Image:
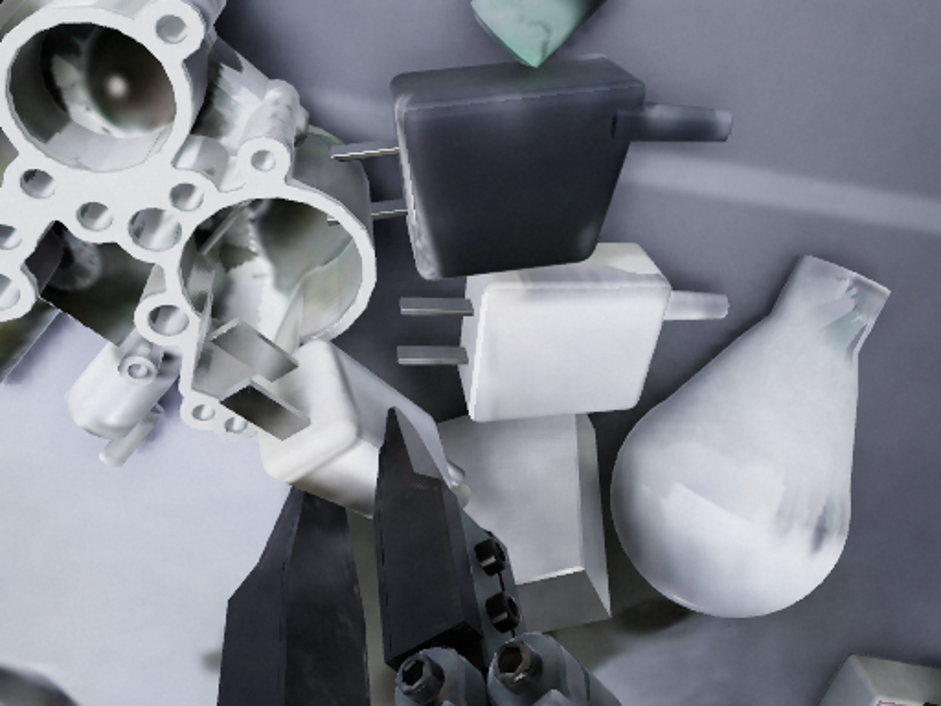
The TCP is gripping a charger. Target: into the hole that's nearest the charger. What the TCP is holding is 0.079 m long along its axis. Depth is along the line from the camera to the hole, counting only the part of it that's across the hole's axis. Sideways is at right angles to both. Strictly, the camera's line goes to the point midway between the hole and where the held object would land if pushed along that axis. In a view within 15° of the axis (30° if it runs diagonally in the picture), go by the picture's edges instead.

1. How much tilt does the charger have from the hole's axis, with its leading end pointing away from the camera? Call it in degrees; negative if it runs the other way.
21
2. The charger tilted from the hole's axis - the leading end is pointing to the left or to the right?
Right
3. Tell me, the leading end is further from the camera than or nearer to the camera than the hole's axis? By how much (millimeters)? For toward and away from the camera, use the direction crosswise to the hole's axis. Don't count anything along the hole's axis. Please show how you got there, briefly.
Leading end at (457, 477), hole at (450, 499)
Gap along the axis ≈ 2.3 mm
Pushed straight in, it lands at (461, 484)
Its miss has a component of 7.4 px further from the camera
Scale that way ≈ 2.76 px/mm
Offset = 7.4 / 2.76 = 2.7 mm
Final answer: Further, 2.7 mm
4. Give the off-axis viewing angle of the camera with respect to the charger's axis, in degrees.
32°
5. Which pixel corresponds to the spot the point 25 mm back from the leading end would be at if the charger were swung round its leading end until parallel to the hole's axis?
(410, 401)
